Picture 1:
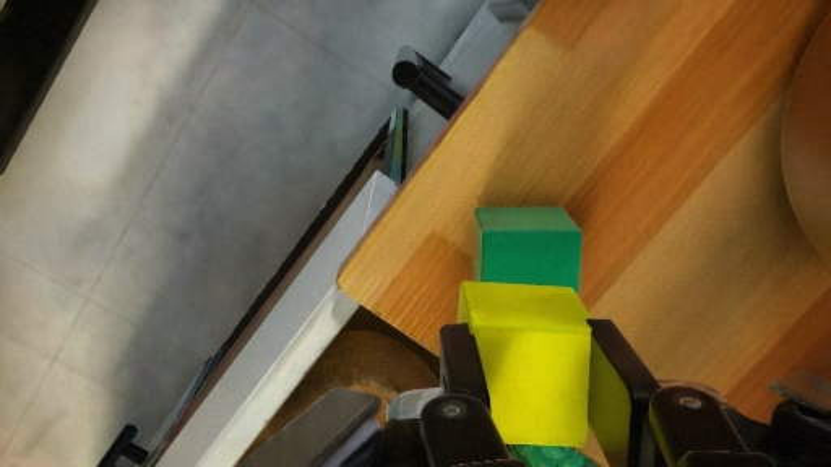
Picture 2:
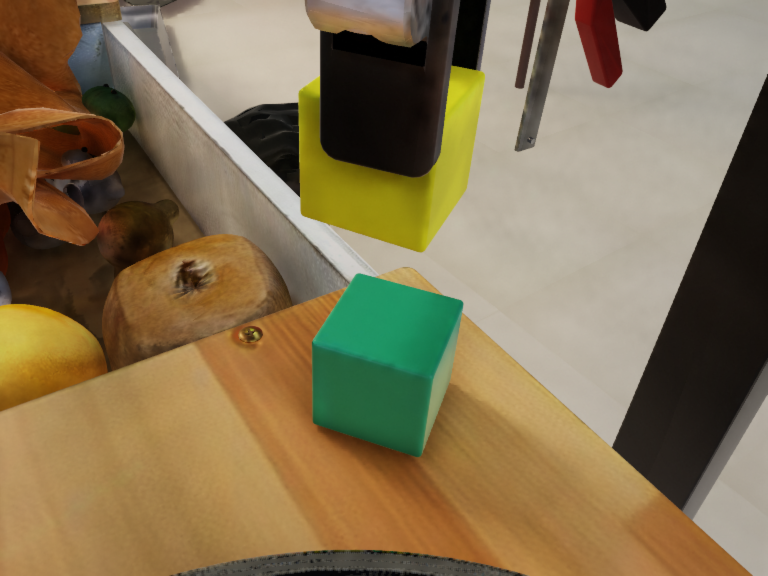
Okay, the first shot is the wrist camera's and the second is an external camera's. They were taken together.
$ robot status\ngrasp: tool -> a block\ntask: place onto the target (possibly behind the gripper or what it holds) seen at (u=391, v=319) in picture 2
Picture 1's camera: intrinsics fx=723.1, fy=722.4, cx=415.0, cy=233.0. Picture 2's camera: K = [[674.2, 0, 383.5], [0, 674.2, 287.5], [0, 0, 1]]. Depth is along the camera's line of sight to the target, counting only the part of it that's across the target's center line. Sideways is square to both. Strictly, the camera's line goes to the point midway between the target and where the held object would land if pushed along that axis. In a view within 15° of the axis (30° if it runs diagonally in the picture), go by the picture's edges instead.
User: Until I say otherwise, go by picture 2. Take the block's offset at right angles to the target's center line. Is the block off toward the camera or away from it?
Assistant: away

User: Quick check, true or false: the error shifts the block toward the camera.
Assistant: False

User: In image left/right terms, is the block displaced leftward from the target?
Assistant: Yes

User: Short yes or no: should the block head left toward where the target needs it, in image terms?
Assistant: No

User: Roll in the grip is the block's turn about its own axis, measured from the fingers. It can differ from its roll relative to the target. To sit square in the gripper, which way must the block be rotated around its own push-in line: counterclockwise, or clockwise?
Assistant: It must be rotated counterclockwise, by 5 degrees.

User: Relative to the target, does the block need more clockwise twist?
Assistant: No.

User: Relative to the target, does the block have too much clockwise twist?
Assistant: Yes.
